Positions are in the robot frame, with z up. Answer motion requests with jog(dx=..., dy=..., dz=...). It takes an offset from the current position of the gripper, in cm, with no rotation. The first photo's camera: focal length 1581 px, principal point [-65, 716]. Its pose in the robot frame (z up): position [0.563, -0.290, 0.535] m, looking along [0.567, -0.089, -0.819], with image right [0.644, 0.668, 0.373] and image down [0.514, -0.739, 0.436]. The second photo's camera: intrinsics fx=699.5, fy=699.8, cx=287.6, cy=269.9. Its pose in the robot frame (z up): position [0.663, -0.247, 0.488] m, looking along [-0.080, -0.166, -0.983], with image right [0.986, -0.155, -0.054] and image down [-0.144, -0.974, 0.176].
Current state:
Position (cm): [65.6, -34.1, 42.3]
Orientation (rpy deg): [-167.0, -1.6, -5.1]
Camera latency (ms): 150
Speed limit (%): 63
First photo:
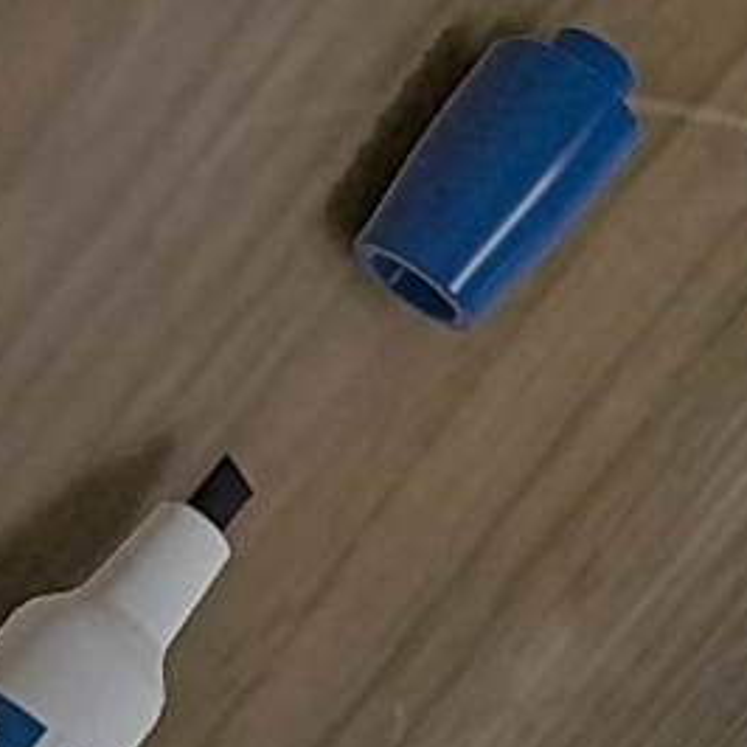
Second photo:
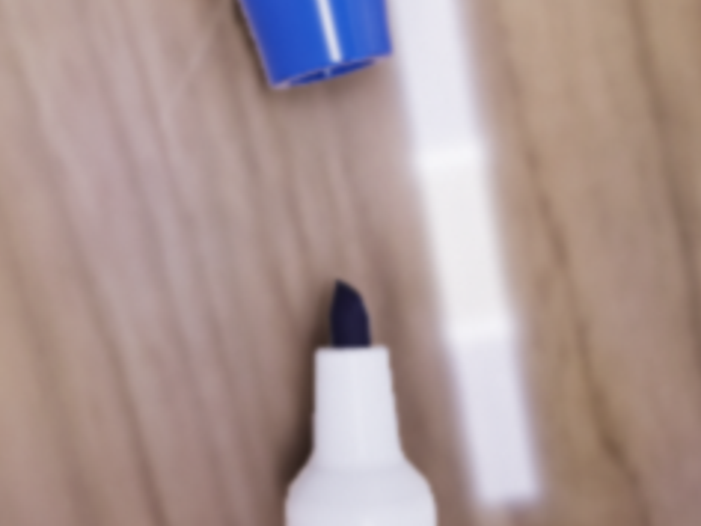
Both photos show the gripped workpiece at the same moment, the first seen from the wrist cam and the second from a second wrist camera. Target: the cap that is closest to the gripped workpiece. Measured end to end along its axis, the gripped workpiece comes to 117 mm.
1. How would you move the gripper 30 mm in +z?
jog(dx=0.0, dy=0.0, dz=3.0)
